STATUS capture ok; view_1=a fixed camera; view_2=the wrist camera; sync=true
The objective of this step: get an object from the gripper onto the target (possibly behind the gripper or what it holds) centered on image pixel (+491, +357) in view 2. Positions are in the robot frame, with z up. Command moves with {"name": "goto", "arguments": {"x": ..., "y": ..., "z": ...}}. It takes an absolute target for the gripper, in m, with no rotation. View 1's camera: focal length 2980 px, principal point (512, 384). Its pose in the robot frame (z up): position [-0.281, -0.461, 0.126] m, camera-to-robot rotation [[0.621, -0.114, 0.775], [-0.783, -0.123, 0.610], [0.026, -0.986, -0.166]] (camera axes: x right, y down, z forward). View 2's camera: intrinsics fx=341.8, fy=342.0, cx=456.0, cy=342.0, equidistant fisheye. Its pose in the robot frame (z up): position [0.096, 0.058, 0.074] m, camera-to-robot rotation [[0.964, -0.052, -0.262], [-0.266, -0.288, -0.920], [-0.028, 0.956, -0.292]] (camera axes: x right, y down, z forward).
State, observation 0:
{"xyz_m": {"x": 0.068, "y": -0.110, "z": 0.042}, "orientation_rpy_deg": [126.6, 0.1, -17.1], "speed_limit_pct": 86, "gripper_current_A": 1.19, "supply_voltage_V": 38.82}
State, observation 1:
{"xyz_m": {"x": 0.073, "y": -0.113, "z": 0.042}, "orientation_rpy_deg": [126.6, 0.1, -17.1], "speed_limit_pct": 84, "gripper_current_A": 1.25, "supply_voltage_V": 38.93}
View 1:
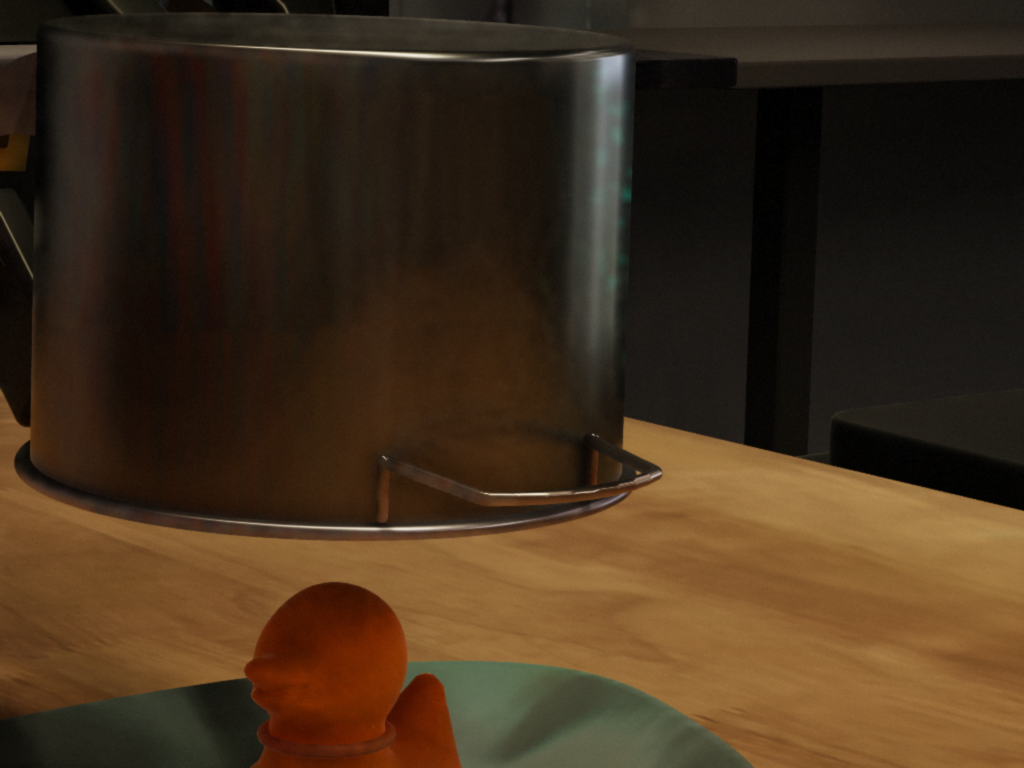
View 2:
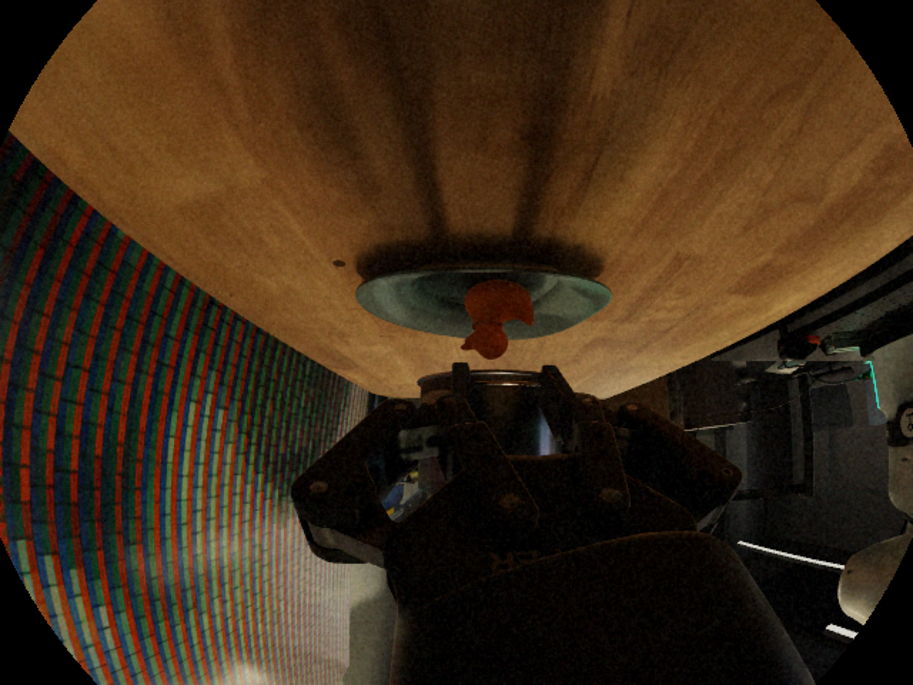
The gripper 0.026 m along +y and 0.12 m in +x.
{"name": "goto", "arguments": {"x": 0.193, "y": -0.087, "z": 0.042}}
